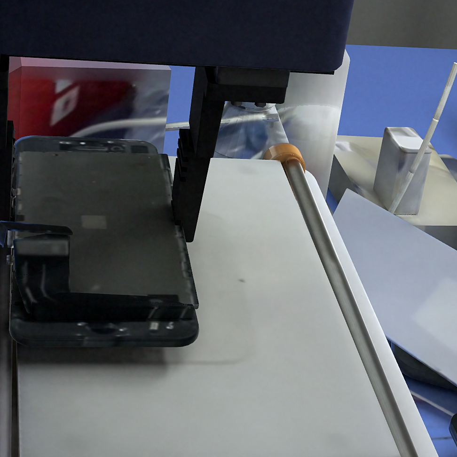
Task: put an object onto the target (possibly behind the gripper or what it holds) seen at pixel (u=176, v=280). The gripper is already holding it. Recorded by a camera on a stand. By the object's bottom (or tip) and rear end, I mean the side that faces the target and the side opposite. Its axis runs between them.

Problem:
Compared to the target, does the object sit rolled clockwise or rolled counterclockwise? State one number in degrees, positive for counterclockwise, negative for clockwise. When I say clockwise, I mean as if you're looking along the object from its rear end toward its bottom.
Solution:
-1
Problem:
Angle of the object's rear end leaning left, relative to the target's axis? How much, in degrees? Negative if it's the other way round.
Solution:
0
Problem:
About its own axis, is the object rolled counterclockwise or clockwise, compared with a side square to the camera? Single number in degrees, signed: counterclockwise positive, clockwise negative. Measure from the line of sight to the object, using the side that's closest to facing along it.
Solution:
5
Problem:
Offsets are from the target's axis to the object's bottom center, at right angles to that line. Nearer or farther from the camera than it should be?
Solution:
farther
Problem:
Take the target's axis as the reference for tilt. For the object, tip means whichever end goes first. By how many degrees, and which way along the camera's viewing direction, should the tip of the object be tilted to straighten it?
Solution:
2° toward the camera
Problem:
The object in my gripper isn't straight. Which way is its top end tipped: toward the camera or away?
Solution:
Toward the camera.
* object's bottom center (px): (94, 233)
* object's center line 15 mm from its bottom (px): (97, 197)
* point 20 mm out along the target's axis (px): (182, 232)
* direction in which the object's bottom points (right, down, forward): [-0.12, 0.85, 0.52]
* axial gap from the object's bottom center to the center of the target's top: 11.1 mm
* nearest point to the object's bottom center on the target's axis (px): (179, 254)
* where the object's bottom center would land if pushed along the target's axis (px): (92, 260)
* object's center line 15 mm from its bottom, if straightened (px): (97, 196)
